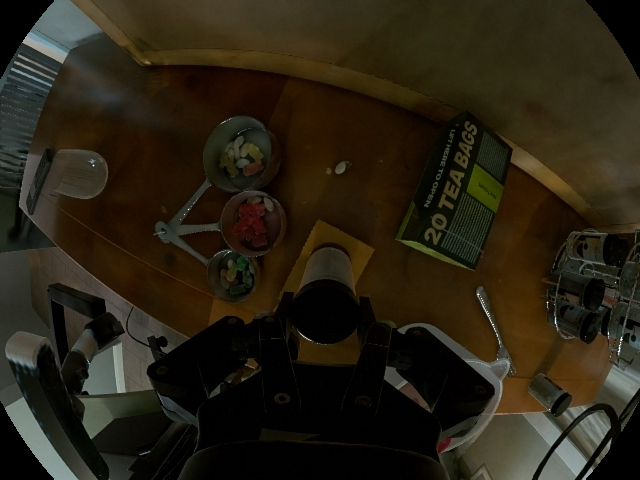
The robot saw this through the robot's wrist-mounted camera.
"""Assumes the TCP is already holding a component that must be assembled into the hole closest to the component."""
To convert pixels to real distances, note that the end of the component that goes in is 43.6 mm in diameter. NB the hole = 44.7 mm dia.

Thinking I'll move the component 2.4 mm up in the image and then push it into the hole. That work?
Not yet. Swing the component's back end 11 deg up in the image, pivoting on its leading end. Then make that move, and guide it straight in.
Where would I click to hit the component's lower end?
(329, 268)
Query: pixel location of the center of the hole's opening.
(329, 264)
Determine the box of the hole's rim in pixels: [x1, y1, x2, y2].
[307, 242, 352, 286]
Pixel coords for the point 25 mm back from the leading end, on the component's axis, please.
(328, 278)
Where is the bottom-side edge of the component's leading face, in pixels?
(329, 288)
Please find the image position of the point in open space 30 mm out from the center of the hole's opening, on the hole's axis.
(329, 269)
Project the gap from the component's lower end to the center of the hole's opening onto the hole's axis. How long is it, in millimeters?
Hard to tell from nearly end-on: probably 0 to 24 mm. A side view would settle it.
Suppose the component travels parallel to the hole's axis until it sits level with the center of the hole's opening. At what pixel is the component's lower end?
(329, 266)
